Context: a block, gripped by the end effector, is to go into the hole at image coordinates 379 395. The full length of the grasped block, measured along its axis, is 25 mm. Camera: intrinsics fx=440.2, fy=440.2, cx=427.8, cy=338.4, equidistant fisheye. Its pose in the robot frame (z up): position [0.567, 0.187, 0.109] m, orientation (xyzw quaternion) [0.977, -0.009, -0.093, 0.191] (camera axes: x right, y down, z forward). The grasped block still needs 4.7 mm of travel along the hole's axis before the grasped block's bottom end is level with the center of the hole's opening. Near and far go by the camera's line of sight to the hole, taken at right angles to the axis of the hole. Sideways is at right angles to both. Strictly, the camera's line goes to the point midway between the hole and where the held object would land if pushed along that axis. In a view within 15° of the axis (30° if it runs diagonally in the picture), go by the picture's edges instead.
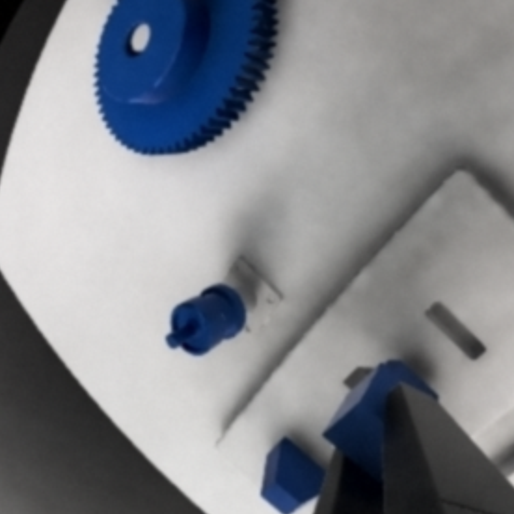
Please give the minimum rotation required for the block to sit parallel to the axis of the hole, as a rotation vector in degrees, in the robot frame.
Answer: [-2, -1, 0]
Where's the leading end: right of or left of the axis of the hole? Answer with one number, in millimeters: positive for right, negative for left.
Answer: 5.5
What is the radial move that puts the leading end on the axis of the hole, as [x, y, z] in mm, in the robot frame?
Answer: [-9.0, -5.1, 0.0]
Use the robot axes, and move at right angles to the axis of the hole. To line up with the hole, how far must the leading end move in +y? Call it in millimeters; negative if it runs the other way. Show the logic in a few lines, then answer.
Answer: Move right ≈ -5.5 mm, along [0.88, -0.48, 0.00]
Move away from the camera ≈ 8.8 mm, along [-0.48, -0.88, 0.00]
y: -5.5 × -0.48 + 8.8 × -0.88 = -5.1 mm
So: -5.1
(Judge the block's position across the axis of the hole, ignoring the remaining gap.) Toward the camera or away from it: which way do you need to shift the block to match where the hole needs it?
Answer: Away
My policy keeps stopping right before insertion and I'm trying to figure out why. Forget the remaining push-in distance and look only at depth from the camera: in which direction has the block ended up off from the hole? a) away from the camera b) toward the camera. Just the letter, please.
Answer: b
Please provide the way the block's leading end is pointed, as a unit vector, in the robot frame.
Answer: [-0.01, 0.04, -1.00]
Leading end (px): (408, 388)
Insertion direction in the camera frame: [0.18, -0.37, 0.91]
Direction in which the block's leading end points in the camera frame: [0.17, -0.41, 0.90]
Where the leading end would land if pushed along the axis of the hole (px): (412, 379)
